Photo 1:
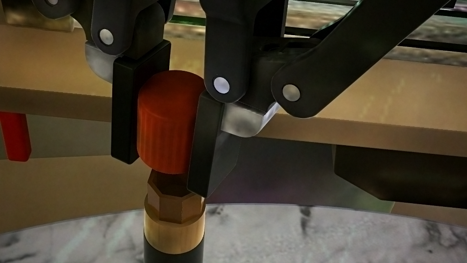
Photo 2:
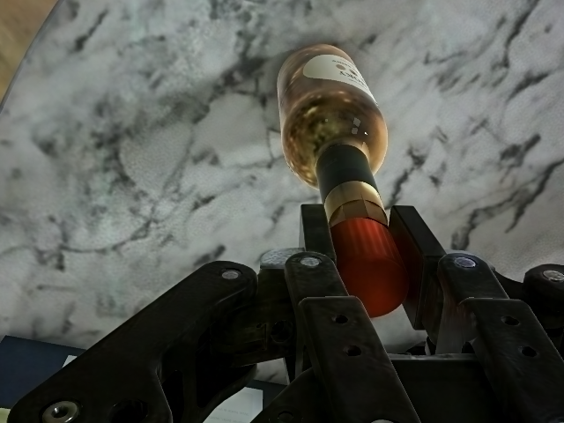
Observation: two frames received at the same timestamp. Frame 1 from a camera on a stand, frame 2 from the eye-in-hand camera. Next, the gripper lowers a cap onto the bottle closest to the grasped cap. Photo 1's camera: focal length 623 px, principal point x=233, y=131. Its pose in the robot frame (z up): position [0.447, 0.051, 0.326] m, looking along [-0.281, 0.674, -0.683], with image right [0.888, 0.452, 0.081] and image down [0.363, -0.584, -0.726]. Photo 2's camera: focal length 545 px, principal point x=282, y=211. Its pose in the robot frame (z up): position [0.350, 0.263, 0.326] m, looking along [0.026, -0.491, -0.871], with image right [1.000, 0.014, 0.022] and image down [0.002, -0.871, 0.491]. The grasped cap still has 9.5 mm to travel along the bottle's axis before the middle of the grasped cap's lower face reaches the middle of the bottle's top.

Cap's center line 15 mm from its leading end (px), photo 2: x=365, y=279
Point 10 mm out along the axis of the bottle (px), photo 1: x=177, y=156
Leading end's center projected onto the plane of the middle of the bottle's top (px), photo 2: x=352, y=232
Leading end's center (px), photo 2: x=356, y=248
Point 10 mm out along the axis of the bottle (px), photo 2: x=368, y=259
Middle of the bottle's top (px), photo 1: x=176, y=178
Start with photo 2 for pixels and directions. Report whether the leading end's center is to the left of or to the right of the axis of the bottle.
Left
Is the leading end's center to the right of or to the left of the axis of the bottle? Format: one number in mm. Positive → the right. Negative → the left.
-2.5
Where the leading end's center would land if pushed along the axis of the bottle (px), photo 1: x=172, y=166
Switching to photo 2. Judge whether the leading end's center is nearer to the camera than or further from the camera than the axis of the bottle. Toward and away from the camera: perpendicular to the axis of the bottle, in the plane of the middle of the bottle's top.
Nearer
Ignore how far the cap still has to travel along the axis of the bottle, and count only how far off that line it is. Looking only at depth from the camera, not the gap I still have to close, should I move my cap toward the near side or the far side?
Toward the far side.
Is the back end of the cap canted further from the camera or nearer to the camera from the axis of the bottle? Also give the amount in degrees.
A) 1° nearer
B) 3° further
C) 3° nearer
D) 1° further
B
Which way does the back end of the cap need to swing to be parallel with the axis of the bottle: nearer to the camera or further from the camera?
Nearer
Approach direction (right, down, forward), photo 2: [-0.02, -0.49, 0.87]
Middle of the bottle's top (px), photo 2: x=363, y=242
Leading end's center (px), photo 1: x=173, y=146
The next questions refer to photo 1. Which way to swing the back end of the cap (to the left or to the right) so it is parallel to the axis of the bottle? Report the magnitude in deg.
0°
